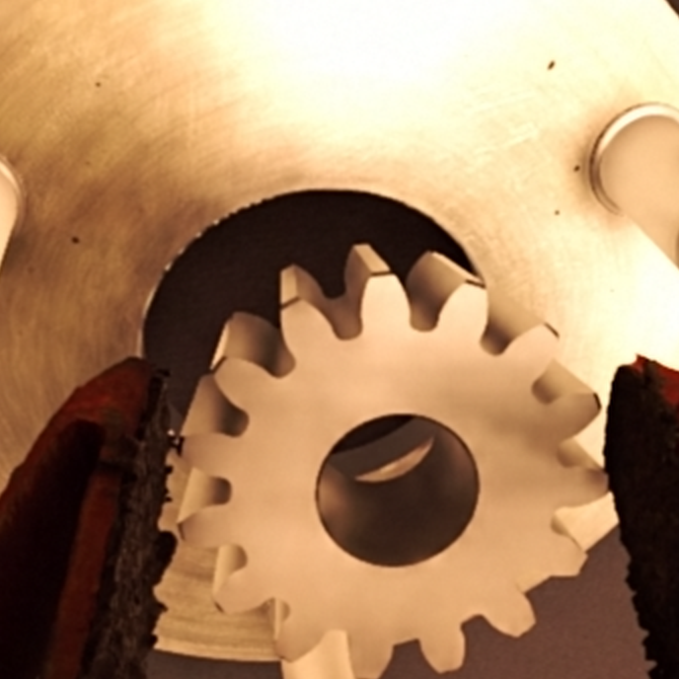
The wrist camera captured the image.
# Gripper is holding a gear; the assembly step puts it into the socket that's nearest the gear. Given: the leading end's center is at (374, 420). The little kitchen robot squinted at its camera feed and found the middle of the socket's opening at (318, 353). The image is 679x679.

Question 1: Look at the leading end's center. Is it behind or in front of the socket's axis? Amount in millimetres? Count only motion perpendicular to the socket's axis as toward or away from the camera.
5 mm in front
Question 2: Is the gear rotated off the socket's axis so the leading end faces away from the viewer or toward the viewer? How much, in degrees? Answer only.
22.2° away
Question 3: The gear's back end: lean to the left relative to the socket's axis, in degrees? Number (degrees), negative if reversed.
+0.2
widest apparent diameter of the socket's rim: 353 px
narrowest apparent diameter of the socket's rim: 291 px
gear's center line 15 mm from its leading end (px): (387, 459)
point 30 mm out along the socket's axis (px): (352, 491)
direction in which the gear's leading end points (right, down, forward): [0.04, -0.03, 1.00]
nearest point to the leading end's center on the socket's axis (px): (345, 460)
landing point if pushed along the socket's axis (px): (343, 316)
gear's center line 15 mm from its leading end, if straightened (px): (399, 503)
